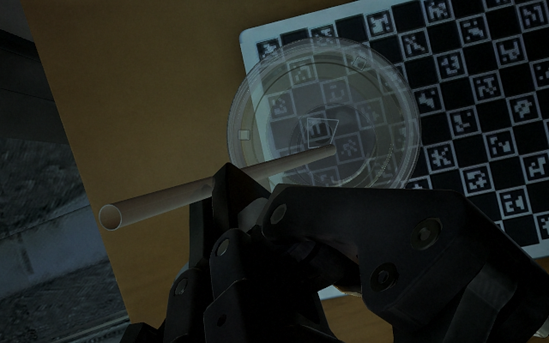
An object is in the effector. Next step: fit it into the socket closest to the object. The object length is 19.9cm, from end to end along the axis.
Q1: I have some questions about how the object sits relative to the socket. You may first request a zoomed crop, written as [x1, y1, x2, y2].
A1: [290, 110, 390, 210]
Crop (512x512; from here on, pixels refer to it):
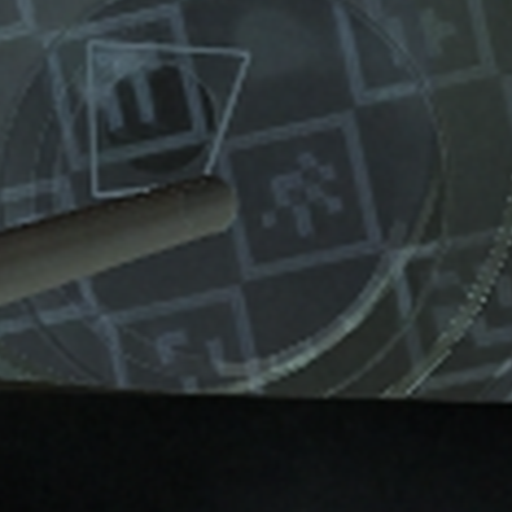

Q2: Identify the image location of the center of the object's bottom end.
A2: x=208, y=203

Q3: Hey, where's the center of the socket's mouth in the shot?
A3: x=159, y=103

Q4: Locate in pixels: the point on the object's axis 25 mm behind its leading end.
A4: x=141, y=224

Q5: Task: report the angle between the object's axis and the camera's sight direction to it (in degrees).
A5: 15.0

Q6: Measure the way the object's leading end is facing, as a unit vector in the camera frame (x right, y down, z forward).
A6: [0.33, -0.11, 0.94]

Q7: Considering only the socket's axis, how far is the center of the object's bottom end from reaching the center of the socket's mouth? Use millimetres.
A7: Unclear from nearly end-on: probably 0 to 8 mm. A look from the side would help.

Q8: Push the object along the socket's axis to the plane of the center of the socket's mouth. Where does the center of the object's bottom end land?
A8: x=210, y=204

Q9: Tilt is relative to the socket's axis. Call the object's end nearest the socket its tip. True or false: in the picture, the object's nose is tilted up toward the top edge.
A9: True

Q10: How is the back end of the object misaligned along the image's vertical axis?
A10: Tilted down

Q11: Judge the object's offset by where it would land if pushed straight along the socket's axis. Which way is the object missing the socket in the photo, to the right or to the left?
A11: It's missing it to the right.

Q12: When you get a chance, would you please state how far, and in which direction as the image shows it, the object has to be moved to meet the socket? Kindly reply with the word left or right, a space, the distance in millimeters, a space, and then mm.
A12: left 5 mm

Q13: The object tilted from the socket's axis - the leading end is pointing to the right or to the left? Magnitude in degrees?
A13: 10.3 deg right

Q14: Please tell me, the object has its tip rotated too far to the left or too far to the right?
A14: Too far to the right.

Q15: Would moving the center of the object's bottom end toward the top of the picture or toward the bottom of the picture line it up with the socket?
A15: Up
